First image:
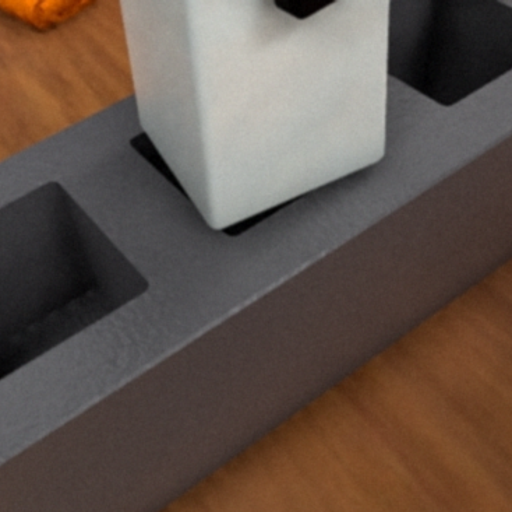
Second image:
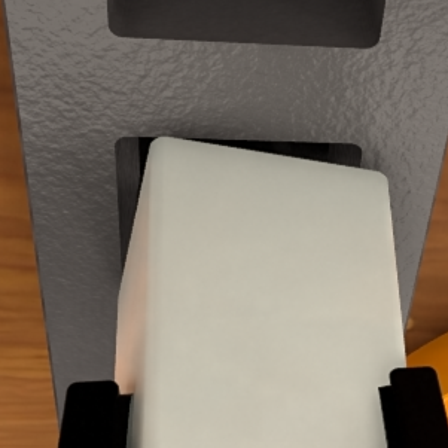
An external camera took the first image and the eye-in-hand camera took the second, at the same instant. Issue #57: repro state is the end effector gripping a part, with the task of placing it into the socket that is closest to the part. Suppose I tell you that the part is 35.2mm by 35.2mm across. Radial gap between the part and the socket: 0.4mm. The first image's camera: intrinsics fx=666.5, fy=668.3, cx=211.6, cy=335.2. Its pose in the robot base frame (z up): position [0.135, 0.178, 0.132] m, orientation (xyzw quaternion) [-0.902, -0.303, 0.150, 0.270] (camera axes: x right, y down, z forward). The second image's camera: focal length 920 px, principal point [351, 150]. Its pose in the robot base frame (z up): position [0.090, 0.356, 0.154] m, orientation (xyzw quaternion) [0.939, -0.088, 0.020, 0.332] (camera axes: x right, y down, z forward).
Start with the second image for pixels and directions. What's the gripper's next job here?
Roll the part 10.2° anticlockwise, as seen from its back end. Shift the part 1.8 mm to the left. Then slide it straight in.
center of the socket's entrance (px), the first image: [250, 143]
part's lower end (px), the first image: [256, 141]
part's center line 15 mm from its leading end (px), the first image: [251, 72]
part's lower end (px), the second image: [248, 236]
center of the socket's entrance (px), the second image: [236, 230]
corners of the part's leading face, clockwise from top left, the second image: [152, 130], [389, 169], [325, 322], [117, 298]
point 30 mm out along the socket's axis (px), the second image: [236, 387]
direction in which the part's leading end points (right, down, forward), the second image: [-0.10, -0.63, 0.77]
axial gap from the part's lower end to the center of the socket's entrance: 1.4 mm
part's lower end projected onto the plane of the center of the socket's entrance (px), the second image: [248, 230]
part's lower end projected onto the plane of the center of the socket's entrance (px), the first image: [256, 147]
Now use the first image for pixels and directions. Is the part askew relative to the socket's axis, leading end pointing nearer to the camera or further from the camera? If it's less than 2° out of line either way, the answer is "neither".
neither
